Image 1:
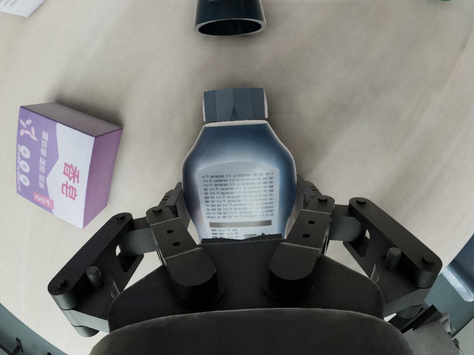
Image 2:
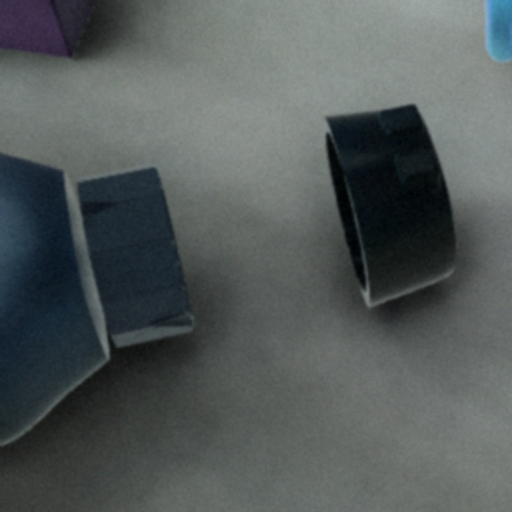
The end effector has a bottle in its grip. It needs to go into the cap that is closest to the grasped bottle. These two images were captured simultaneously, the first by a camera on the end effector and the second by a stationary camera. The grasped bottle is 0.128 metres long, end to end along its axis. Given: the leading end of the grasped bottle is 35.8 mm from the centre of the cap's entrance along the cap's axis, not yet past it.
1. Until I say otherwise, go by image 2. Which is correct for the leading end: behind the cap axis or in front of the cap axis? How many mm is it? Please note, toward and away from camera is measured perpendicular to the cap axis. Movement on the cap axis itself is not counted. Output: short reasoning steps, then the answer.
Image 2: leading end at (176, 246), cap at (346, 212)
Image 1: leading end at (233, 90), cap at (229, 28)
Let g be the gap along the axis, d the offset away from image 2's camera, and s the offset downward in image 2
s ≈ -1.0 mm
In image 2 it looks 35.5 mm out along the axis: 1.0 g + 0.08 d = 35.5
In image 1 it looks 0.1 mm across the axis (right is positive): -0.57 d + 0.82 s = 0.1
Solving: g = 35.6 mm, d = -1.6 mm
So: in front, 1.6 mm
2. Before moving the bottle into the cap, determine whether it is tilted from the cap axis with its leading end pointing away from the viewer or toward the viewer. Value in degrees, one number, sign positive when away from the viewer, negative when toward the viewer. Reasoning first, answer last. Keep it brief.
If it were straight, the bottle would be seen about 93° from end-on
It's seen about 91° from end-on
Its tail end leans 93 - 91 = 2° toward the viewer, so its leading end points away from the viewer
So: +2
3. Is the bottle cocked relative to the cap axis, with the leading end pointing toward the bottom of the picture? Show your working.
Leading end at (176, 246)
30 mm back along its center line: (27, 276)
If it were straight, that would be at (29, 280)
The difference has a component of 4.7 px toward the top of the picture
At about 4.98 px/mm, that's 4.7 / 4.98 = 0.9 mm
Its tail end leans asin(0.9 / 30) = 2° that way, so its leading end points toward the bottom of the picture
So: yes
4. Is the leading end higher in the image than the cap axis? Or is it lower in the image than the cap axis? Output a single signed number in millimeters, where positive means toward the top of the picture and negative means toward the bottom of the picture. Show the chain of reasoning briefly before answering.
Leading end at (176, 246), cap at (346, 212)
Gap along the axis ≈ 35.8 mm
Pushed straight in, it lands at (345, 207)
Its miss has a component of 5.0 px toward the top of the picture
Scale that way ≈ 4.78 px/mm
Offset = 5.0 / 4.78 = 1.0 mm
So: +1.0
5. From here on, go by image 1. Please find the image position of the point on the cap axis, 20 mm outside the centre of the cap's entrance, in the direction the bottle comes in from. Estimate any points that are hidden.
(231, 62)
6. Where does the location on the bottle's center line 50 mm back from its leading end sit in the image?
(238, 177)
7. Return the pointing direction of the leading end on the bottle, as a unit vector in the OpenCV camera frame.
[-0.06, -0.95, -0.30]
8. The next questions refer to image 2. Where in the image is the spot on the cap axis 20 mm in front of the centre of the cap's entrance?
(253, 234)
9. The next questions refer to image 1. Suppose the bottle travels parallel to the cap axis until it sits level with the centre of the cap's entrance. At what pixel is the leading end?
(230, 27)
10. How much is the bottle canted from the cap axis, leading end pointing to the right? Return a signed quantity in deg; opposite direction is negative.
0
